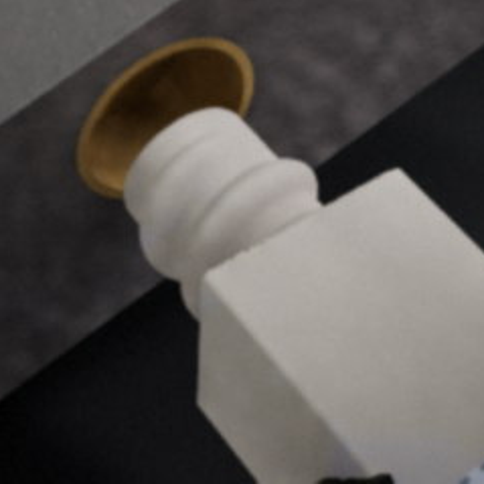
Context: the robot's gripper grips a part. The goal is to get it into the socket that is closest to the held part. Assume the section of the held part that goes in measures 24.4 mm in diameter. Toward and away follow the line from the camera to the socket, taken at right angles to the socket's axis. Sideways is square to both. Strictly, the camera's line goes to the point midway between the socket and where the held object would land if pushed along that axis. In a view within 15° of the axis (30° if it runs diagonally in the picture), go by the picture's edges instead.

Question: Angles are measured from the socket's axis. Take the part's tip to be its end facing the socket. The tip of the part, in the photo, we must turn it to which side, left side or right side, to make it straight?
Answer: right
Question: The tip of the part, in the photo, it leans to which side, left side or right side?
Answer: left
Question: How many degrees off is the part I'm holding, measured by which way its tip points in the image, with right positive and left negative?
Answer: -2°
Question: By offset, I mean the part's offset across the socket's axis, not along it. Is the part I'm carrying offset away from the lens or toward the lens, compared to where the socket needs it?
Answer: It's offset toward the lens.
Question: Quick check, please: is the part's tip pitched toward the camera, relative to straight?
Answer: Yes
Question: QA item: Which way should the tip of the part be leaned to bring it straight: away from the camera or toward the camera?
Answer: The tip should be leaned 2° away from the camera.
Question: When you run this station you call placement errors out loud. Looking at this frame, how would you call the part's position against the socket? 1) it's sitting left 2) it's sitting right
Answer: 1
